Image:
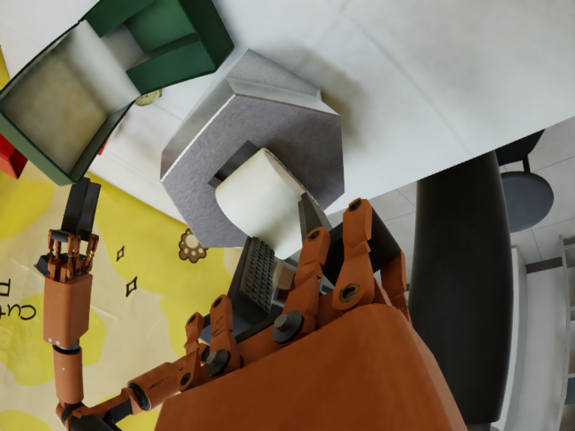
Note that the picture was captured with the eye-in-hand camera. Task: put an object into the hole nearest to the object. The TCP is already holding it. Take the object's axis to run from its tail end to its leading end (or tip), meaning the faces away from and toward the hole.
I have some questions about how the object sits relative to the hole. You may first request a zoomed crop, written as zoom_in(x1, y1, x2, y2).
zoom_in(190, 80, 380, 270)
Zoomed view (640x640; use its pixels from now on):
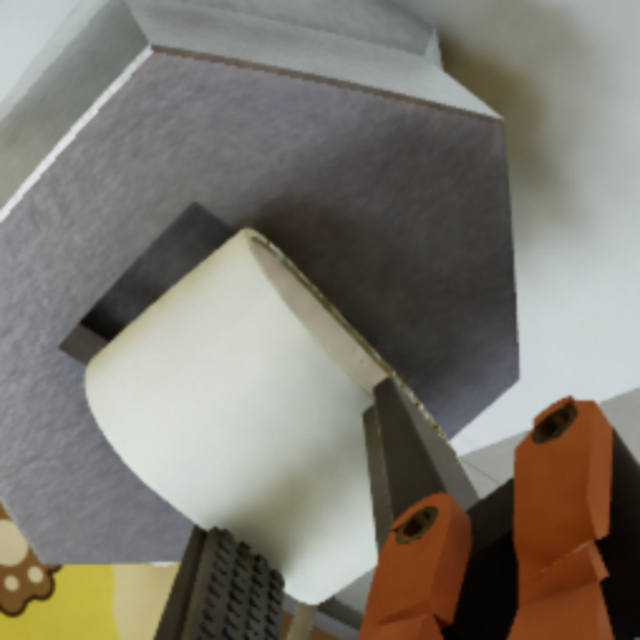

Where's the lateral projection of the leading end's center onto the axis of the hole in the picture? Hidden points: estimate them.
(256, 374)

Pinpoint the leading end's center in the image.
(274, 378)

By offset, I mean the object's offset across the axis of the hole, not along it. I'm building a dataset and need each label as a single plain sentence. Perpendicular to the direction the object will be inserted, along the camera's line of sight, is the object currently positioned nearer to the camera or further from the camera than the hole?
It is positioned further from the camera.

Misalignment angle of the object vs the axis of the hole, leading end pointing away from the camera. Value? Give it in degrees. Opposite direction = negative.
10

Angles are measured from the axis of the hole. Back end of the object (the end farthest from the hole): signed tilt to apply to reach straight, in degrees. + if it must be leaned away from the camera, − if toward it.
10°

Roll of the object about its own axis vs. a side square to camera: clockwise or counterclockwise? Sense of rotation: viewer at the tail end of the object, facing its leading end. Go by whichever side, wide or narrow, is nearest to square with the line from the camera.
Counterclockwise

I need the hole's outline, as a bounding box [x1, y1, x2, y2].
[55, 197, 415, 485]

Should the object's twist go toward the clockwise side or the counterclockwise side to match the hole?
counterclockwise

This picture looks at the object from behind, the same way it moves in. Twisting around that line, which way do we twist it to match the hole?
Counterclockwise.

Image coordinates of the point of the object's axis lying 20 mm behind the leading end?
(289, 428)

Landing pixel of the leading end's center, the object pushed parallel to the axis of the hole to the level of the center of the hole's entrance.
(267, 364)

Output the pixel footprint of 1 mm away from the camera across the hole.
3.4

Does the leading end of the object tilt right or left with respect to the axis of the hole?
Right

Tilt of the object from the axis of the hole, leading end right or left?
Right

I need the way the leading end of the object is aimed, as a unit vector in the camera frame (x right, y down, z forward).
[-0.20, -0.58, 0.79]

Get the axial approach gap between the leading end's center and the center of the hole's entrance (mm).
5 mm

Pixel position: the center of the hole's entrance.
(249, 360)

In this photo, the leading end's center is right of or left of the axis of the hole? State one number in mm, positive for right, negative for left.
3
